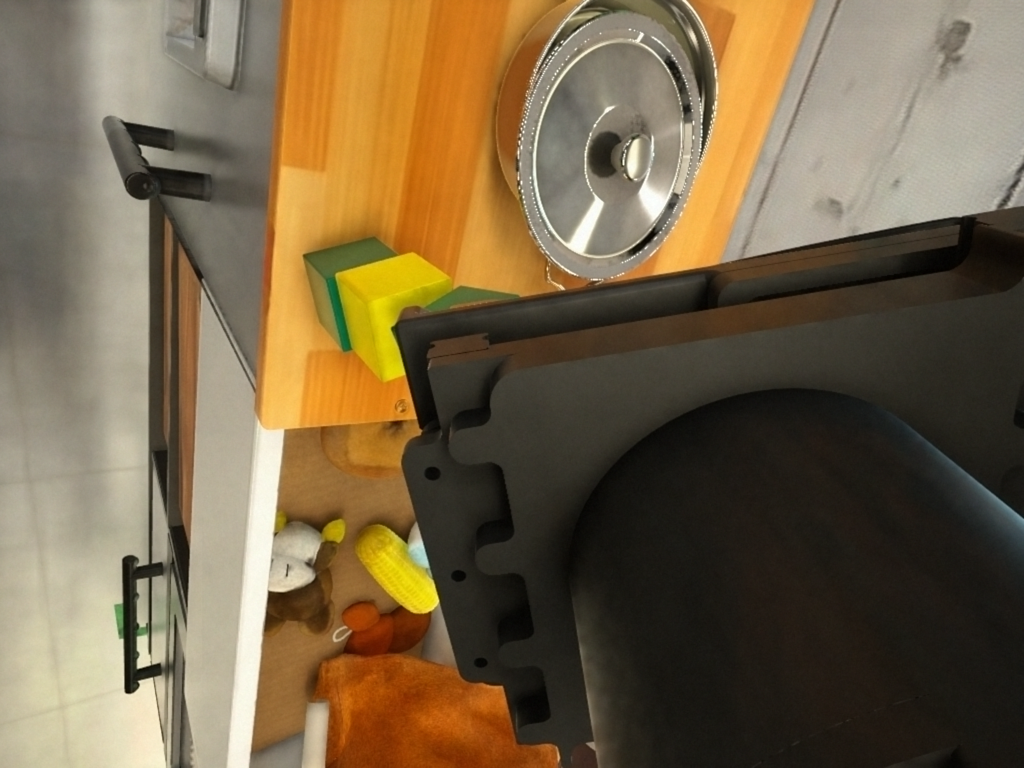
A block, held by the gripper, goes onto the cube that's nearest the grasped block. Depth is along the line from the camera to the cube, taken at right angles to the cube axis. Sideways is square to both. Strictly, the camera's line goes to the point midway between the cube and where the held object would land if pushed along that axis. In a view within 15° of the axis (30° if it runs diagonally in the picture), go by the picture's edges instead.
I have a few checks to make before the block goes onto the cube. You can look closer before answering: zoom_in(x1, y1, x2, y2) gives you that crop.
zoom_in(320, 240, 520, 440)
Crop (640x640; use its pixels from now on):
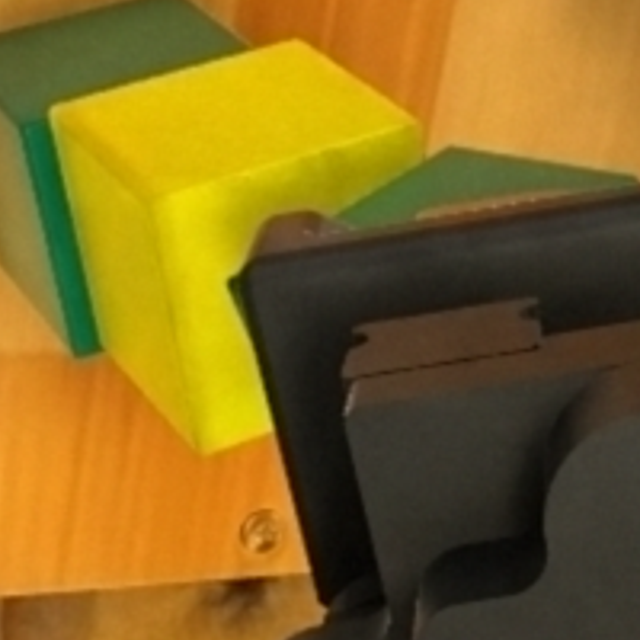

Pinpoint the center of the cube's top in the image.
(311, 292)

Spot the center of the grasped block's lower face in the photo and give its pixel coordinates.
(388, 335)

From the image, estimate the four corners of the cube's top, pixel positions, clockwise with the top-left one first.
(147, 201), (424, 119), (453, 370), (200, 461)

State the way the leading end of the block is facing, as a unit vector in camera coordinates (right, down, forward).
[-0.65, -0.21, 0.73]

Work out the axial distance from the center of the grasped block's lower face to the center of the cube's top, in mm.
9

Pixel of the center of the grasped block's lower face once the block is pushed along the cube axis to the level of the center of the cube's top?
(350, 301)

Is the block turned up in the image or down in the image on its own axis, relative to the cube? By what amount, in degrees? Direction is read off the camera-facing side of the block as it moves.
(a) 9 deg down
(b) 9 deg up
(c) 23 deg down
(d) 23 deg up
a

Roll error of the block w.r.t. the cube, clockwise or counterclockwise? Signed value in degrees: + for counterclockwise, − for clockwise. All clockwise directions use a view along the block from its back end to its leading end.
9

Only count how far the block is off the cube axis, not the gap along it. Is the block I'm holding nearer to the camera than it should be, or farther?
It's farther than it should be.

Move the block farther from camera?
No

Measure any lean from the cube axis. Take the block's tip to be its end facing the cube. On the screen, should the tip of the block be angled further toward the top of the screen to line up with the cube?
Yes

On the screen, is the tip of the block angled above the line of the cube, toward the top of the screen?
No
